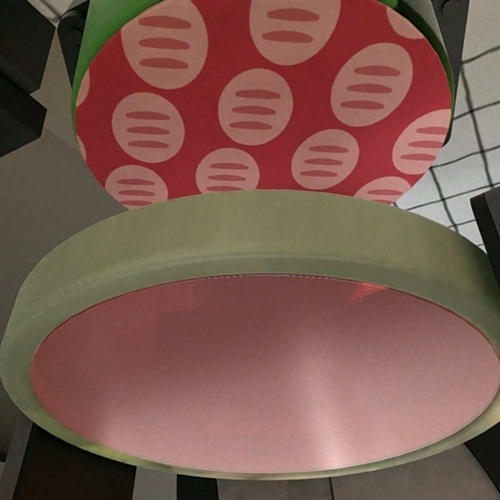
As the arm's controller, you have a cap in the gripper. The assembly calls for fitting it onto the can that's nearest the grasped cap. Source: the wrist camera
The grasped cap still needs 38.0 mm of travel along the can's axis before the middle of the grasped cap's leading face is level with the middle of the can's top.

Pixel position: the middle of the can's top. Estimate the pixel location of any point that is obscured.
(261, 150)
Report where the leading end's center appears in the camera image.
(262, 355)
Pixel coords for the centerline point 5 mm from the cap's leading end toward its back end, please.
(262, 386)
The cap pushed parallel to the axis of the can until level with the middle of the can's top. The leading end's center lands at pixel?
(256, 160)
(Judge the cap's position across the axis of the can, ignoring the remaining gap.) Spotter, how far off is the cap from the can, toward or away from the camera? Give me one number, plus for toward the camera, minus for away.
-2.8 mm
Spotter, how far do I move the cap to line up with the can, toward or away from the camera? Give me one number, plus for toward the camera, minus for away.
+2.8 mm
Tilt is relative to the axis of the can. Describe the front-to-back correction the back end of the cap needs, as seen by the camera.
Leaning away from the camera
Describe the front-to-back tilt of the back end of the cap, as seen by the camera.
Leaning toward the camera
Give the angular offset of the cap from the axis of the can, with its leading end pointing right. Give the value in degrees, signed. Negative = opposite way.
1
